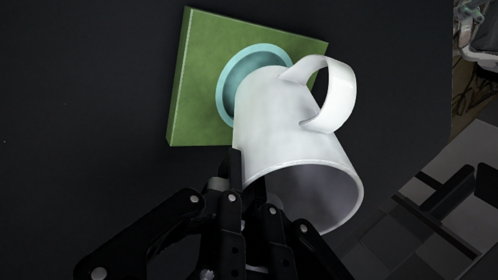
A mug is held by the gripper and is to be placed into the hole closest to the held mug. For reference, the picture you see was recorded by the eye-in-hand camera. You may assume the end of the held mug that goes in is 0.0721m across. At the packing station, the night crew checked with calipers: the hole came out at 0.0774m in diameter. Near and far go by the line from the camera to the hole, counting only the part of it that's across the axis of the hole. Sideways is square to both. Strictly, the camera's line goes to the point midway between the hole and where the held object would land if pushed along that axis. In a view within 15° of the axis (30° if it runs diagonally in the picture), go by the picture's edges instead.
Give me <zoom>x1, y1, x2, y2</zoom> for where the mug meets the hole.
<zoom>180, 0, 460, 280</zoom>
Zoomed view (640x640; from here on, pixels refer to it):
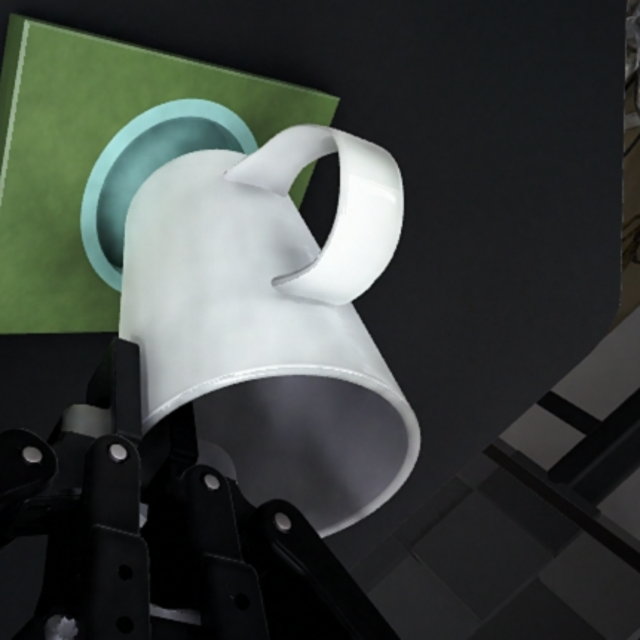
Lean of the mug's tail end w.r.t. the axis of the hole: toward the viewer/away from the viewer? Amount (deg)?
13 degrees toward
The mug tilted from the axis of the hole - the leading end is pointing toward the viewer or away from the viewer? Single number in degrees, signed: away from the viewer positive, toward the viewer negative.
13
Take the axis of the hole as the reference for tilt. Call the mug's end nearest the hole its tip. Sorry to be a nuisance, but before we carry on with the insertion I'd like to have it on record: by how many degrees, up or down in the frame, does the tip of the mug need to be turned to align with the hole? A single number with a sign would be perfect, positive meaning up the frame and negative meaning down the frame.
-21°
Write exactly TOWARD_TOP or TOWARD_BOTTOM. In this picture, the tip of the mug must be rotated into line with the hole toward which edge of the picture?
TOWARD_BOTTOM
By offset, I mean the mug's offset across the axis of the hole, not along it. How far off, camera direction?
6.6 mm too far from the camera.
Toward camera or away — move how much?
6.6 mm toward the camera.
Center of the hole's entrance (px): [176, 206]
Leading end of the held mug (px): [206, 224]
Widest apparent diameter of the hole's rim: 180 px
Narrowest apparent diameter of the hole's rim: 140 px
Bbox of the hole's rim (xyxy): [96, 116, 249, 285]
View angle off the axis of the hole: 37 degrees
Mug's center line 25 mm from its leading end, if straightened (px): [239, 248]
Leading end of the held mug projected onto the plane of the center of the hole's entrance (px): [188, 210]
